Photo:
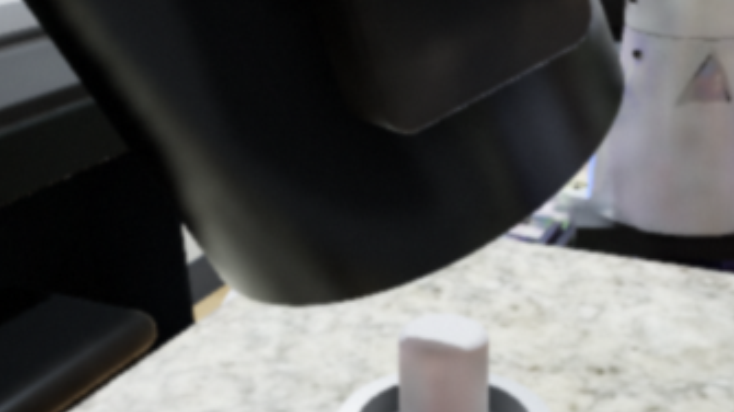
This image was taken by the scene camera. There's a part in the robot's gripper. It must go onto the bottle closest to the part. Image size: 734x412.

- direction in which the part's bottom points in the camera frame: [0.42, 0.71, 0.57]
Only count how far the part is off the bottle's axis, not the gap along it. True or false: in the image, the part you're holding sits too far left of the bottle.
True
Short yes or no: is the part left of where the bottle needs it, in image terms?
Yes
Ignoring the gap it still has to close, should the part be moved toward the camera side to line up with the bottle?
No
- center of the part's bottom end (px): (407, 153)
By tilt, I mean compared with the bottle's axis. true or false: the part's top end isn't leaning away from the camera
true
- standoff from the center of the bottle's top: 25 mm
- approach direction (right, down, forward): [0.02, 0.89, 0.46]
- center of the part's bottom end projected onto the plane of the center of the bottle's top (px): (411, 342)
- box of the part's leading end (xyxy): [214, 28, 625, 307]
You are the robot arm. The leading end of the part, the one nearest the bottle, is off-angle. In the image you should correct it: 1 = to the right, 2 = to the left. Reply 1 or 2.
2
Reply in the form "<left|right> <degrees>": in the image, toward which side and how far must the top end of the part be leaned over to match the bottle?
right 23
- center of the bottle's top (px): (443, 330)
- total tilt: 26 degrees
